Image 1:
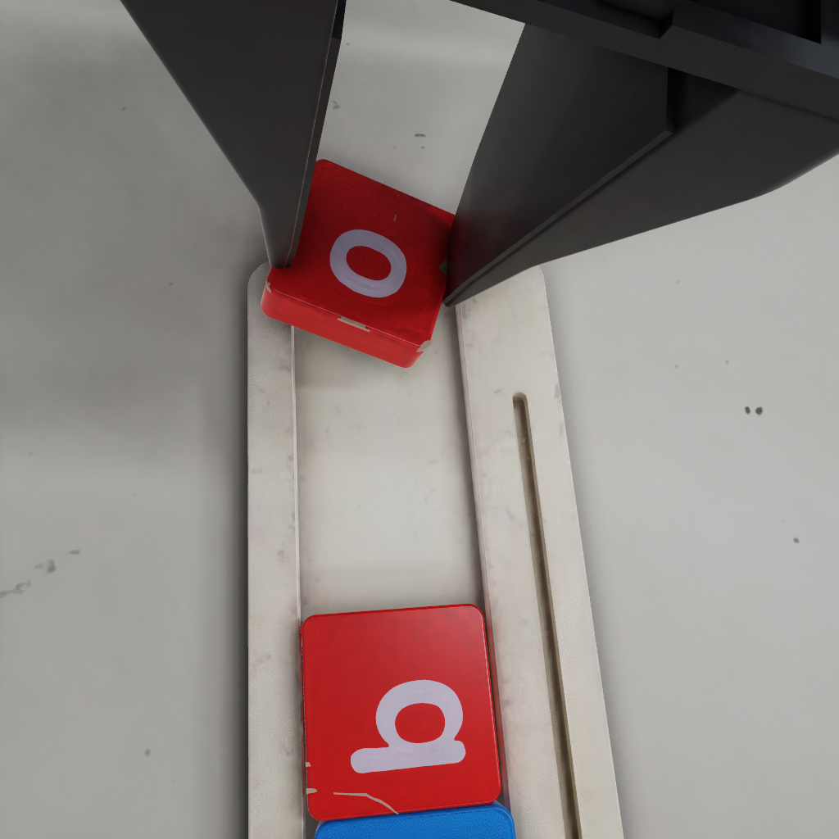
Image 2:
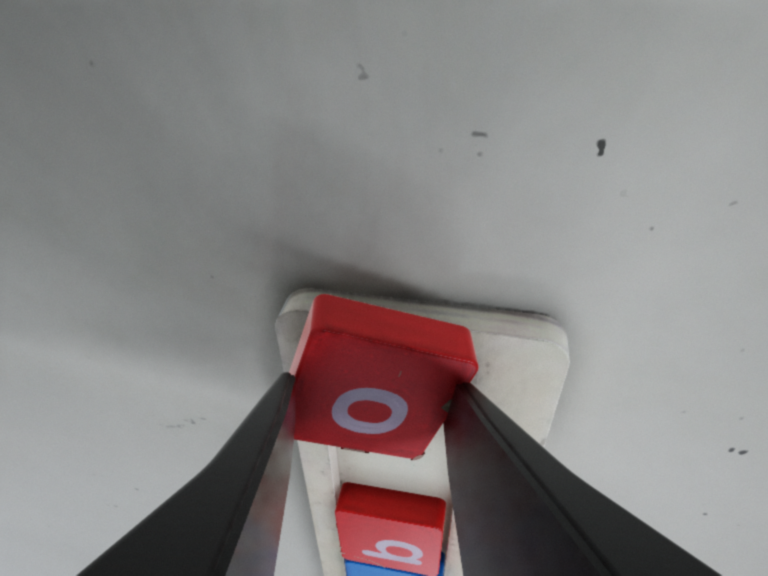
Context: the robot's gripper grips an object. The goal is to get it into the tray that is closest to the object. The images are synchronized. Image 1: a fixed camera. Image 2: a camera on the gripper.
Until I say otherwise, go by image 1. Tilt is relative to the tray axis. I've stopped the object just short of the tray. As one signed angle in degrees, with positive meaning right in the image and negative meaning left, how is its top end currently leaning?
13°
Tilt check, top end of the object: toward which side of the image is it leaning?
Right
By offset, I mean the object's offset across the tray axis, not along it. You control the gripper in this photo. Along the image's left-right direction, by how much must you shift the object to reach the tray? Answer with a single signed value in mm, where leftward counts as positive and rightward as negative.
-6 mm
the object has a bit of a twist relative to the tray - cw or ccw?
cw
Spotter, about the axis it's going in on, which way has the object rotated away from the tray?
Clockwise
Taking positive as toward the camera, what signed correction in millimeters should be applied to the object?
+31 mm
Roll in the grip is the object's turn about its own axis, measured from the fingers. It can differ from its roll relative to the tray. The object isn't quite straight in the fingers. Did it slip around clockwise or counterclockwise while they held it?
It slipped around clockwise, 13 degrees.
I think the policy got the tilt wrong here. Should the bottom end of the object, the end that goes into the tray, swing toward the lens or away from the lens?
away
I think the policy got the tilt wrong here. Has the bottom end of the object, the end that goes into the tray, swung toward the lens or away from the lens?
toward
